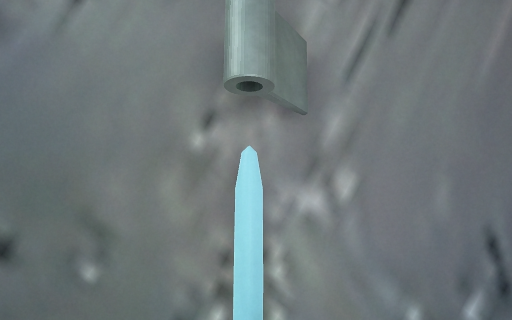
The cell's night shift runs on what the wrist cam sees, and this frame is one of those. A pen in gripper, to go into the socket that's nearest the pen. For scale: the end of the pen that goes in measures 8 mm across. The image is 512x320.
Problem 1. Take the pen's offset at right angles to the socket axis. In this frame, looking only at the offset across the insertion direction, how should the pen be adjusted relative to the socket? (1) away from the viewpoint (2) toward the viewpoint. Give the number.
1
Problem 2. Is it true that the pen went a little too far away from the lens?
No
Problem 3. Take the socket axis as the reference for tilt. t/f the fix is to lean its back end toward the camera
true
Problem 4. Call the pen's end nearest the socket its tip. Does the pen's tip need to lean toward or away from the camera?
It needs to lean away from the camera.
